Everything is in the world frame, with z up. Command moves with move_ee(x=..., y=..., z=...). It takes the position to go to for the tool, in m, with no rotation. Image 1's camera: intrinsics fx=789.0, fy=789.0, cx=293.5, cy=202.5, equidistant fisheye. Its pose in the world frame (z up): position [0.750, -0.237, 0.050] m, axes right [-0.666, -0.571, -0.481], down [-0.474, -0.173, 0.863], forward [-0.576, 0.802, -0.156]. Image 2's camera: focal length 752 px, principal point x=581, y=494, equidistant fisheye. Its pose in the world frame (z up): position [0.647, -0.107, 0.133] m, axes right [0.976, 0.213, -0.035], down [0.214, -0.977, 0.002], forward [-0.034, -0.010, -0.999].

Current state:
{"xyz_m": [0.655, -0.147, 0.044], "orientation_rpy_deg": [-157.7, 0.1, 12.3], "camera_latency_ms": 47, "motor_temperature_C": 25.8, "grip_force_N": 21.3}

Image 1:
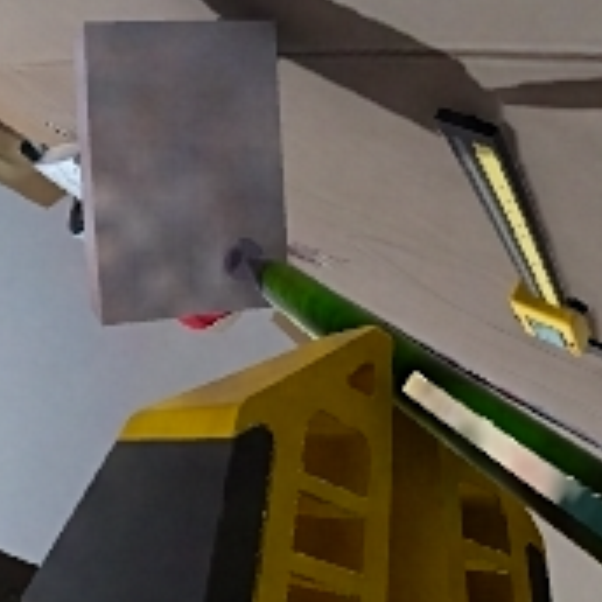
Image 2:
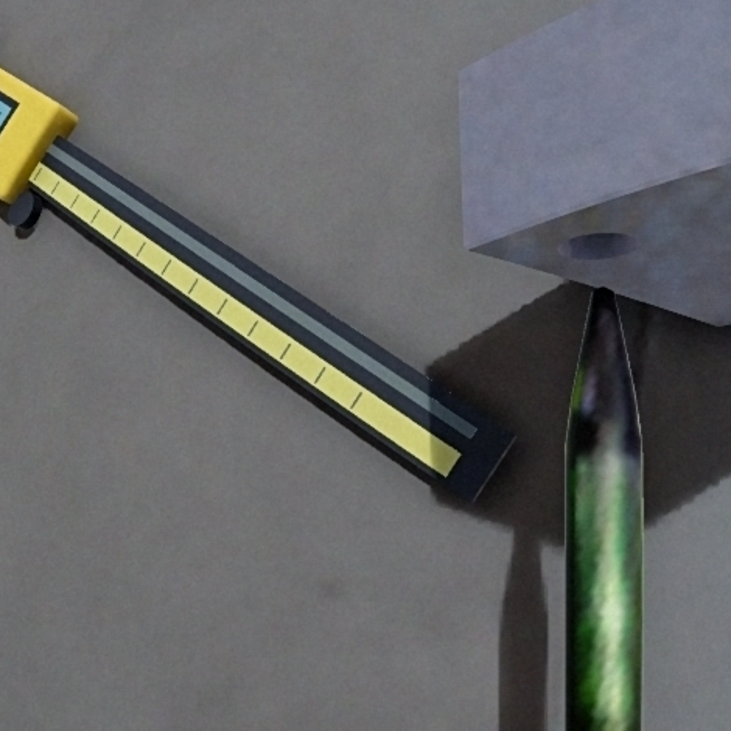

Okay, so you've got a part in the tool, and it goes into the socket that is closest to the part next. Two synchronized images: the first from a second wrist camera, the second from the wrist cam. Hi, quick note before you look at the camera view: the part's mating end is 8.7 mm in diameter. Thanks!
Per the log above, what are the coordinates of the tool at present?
[0.655, -0.147, 0.044]
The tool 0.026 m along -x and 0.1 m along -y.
move_ee(x=0.629, y=-0.247, z=0.044)
